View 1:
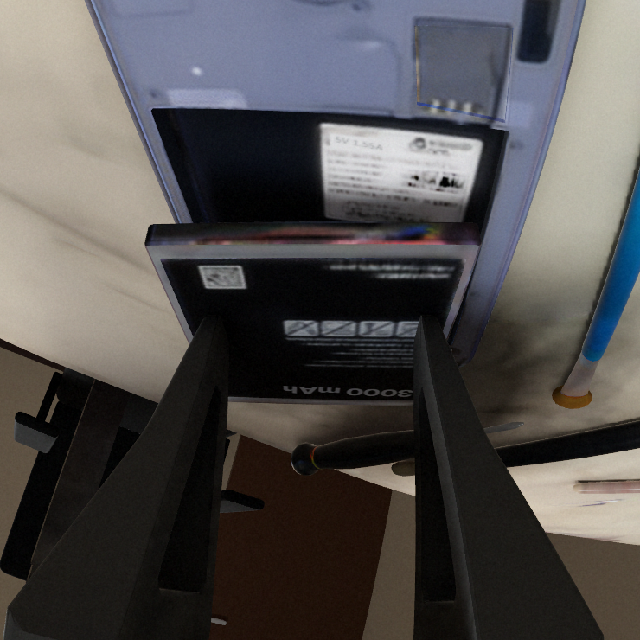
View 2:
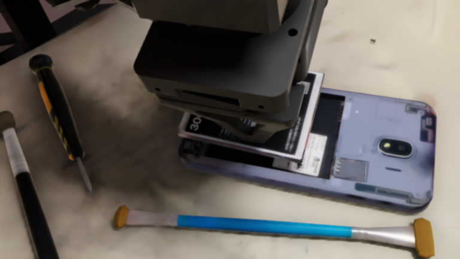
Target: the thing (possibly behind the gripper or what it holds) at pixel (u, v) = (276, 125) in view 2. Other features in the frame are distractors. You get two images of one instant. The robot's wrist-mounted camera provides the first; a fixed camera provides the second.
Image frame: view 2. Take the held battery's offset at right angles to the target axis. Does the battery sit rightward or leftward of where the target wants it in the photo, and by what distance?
Leftward, 14.6 mm

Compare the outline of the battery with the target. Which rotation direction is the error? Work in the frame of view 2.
Clockwise

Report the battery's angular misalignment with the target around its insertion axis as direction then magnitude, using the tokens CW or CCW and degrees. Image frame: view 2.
CW 2

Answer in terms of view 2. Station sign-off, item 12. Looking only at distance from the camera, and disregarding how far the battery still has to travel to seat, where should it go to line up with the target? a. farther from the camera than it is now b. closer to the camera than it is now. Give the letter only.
b

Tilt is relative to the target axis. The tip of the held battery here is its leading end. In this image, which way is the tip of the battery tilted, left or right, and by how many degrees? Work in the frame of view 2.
Right, 2 degrees

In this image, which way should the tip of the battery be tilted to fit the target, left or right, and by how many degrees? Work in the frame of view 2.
Left, 2 degrees

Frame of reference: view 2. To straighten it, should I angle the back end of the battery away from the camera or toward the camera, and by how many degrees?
Away from the camera, 9 degrees

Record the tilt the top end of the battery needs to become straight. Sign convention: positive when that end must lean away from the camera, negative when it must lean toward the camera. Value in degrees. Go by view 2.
9°
